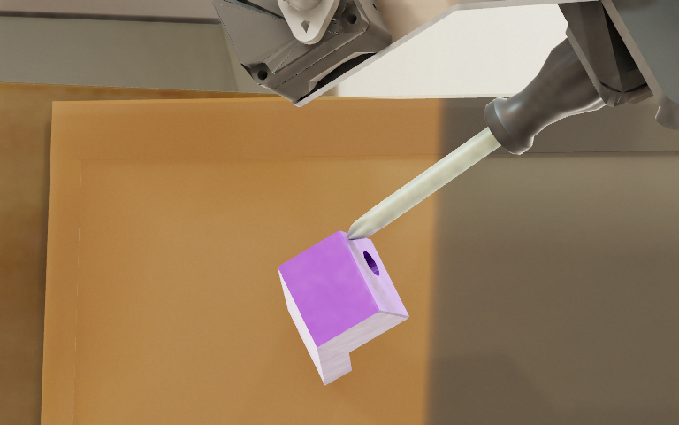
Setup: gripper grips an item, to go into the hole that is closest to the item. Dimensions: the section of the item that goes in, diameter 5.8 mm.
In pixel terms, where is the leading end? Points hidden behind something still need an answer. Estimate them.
[348, 238]

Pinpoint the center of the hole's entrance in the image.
[371, 263]

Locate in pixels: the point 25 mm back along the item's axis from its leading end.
[420, 187]

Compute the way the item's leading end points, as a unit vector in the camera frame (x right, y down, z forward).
[-0.74, 0.52, 0.42]

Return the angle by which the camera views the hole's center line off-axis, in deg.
75

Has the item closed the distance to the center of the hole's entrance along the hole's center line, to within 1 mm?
Yes

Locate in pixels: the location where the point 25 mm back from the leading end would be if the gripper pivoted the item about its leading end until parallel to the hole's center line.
[428, 190]

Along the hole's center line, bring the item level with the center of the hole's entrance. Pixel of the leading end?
[348, 238]

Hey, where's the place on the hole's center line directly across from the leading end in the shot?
[372, 262]

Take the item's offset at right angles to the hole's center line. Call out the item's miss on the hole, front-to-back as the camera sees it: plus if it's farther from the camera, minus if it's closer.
-7.6 mm

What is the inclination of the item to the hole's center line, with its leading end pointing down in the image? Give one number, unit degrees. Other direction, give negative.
4

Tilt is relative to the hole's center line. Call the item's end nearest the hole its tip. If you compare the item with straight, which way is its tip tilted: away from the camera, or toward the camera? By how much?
Away from the camera, 10 degrees

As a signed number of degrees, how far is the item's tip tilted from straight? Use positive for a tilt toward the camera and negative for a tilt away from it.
-10°

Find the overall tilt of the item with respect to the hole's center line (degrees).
11
